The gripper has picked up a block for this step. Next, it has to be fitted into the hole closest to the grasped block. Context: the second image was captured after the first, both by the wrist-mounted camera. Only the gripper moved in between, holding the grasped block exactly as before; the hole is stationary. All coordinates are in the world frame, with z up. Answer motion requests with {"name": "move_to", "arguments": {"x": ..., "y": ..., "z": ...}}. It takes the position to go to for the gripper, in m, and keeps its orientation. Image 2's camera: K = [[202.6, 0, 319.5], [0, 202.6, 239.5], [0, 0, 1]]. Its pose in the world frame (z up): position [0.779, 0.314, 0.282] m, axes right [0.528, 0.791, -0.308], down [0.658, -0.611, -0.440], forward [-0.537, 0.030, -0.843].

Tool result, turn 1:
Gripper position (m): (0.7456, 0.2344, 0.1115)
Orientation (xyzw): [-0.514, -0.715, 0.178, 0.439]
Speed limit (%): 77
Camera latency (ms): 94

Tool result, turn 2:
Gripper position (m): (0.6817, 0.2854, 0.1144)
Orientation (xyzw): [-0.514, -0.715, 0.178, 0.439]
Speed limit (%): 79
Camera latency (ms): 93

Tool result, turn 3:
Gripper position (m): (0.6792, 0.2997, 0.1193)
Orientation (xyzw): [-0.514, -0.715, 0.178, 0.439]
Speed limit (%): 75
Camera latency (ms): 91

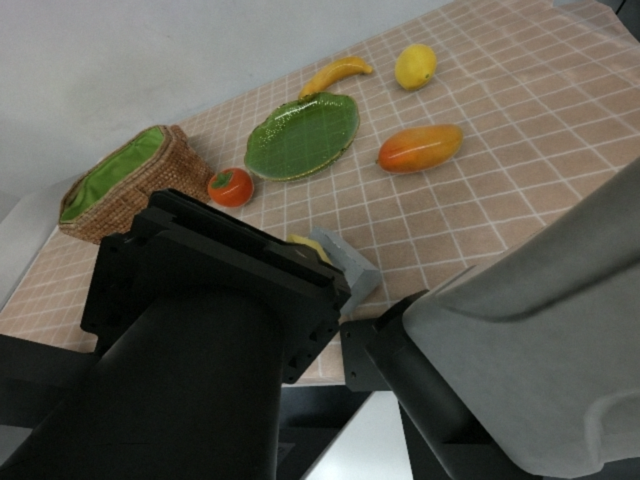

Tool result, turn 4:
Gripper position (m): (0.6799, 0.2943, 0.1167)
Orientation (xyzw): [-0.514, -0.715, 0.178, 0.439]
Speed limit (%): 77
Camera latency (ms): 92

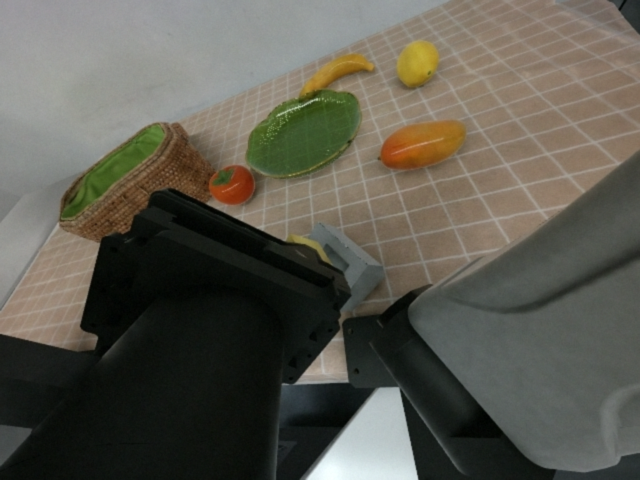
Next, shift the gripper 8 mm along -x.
{"name": "move_to", "arguments": {"x": 0.6719, "y": 0.2943, "z": 0.1167}}
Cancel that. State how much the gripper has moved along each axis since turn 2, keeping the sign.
(-0.0018, 0.0089, 0.0023)
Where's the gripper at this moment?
(0.6799, 0.2943, 0.1167)
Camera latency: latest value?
92 ms
